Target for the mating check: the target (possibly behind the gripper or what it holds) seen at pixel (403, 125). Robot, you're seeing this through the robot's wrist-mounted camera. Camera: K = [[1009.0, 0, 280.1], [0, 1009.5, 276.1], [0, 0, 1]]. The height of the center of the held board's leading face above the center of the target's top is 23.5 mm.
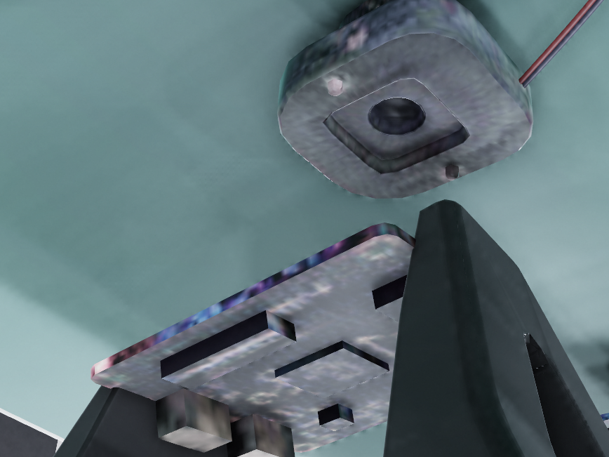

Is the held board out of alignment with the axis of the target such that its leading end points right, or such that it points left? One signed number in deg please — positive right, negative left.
-10
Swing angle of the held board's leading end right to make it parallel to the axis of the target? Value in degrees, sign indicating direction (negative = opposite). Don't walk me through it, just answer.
10
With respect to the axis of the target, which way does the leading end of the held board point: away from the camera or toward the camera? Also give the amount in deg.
toward, 3°
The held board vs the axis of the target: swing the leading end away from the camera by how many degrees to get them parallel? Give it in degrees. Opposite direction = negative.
3
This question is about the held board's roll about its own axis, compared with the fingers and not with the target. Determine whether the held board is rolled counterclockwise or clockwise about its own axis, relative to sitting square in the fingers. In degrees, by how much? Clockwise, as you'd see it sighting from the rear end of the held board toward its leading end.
counterclockwise, 1°
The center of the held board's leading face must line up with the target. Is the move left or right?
right
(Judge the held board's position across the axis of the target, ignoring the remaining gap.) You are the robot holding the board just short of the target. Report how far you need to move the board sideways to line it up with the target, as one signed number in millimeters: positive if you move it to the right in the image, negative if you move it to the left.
+7.3 mm
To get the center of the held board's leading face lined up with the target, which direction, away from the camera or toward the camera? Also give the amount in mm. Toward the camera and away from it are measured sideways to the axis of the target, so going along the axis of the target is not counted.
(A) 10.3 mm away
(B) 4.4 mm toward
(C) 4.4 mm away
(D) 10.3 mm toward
D
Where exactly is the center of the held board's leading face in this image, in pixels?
[333, 349]
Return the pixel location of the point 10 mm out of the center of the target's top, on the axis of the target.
[403, 195]
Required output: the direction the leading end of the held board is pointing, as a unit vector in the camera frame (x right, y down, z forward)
[-0.12, -0.86, 0.50]
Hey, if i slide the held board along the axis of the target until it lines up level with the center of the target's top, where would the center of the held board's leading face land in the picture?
[340, 181]
